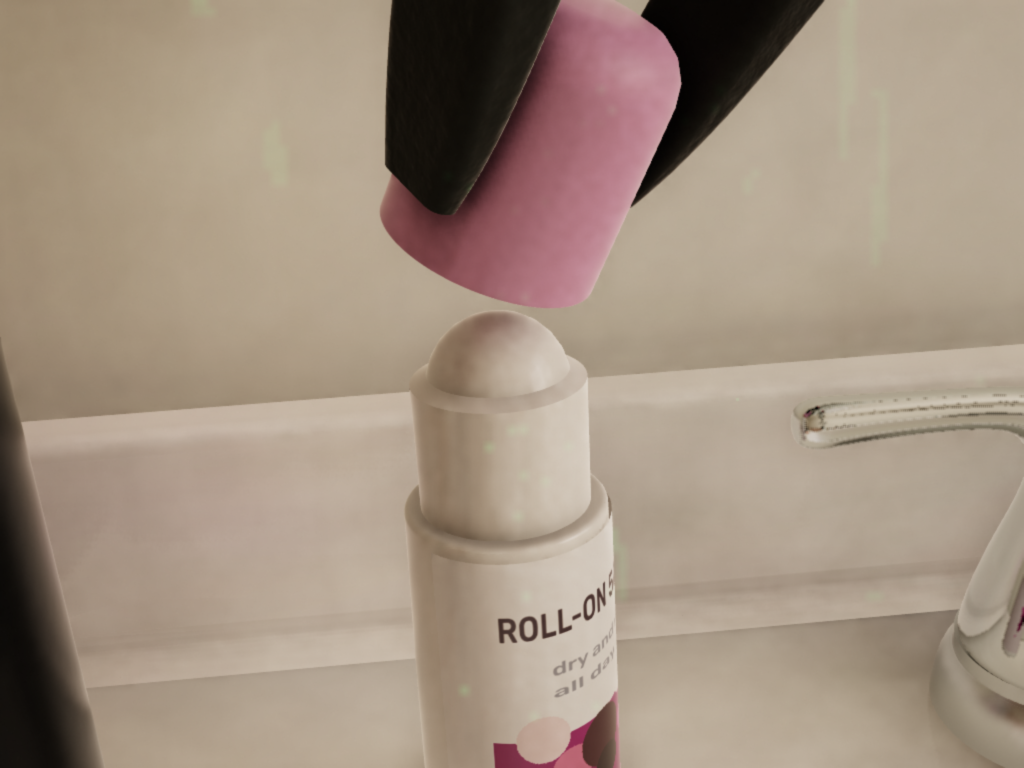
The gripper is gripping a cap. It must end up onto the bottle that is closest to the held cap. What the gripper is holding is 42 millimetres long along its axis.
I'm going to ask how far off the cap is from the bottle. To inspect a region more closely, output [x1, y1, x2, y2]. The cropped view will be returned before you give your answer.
[310, 30, 690, 410]
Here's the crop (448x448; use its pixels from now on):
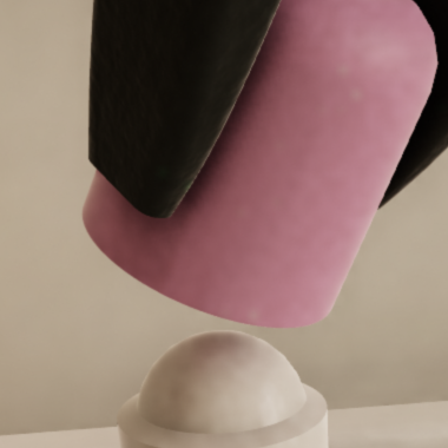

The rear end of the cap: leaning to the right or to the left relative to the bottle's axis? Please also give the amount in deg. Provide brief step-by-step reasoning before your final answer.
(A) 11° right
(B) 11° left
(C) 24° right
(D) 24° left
Leading end at [209, 255]
30 mm back along its center line: [292, 51]
If it were straight, that would be at [195, 29]
The difference has a component of 94.6 px to the right
At about 7.83 px/mm, that's 94.6 / 7.83 = 12.1 mm
Its rear end leans asin(12.1 / 30) = 24° that way, so its leading end points to the left
=> C

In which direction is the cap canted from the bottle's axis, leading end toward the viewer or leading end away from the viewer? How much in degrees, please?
Away, 10°

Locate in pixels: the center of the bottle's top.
[217, 335]

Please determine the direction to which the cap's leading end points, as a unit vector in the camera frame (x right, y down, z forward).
[-0.36, 0.80, 0.48]

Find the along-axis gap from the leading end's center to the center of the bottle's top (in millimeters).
11.7 mm

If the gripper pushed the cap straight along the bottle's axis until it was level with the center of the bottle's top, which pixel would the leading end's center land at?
[214, 336]
